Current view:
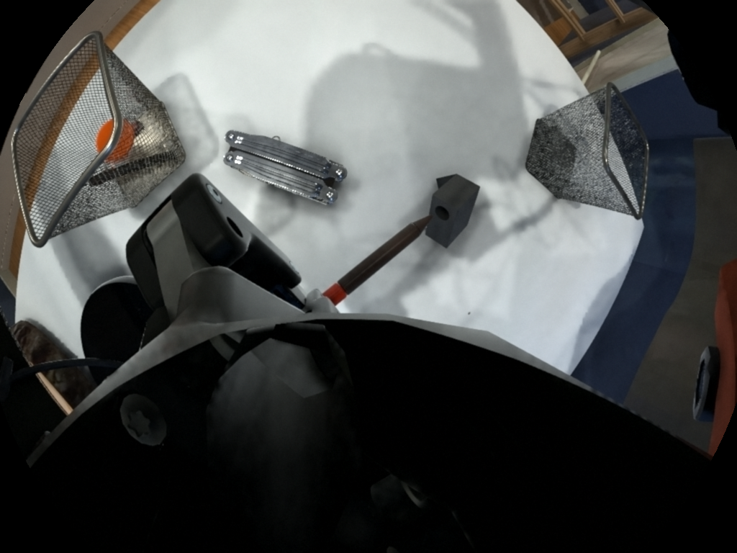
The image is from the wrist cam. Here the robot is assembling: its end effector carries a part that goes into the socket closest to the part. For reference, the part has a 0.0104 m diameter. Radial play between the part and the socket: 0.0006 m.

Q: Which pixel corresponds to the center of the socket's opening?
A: (442, 213)
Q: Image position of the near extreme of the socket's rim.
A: (446, 209)
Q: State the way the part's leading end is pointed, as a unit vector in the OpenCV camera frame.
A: [0.75, -0.62, 0.21]
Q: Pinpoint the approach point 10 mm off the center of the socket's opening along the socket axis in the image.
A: (434, 220)
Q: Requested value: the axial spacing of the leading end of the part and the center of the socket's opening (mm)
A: 10.8 mm
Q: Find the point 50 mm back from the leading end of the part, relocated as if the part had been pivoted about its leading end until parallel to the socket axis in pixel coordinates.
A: (381, 263)
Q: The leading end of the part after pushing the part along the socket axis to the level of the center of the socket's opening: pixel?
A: (441, 207)
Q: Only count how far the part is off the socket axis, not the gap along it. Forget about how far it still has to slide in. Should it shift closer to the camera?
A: No
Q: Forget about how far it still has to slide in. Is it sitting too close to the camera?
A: Yes
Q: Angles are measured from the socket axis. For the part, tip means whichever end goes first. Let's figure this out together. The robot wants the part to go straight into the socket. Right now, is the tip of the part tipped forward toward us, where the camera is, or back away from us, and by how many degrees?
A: Forward toward us, 9 degrees.
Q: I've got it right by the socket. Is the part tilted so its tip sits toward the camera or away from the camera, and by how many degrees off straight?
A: Tip toward the camera, 9°
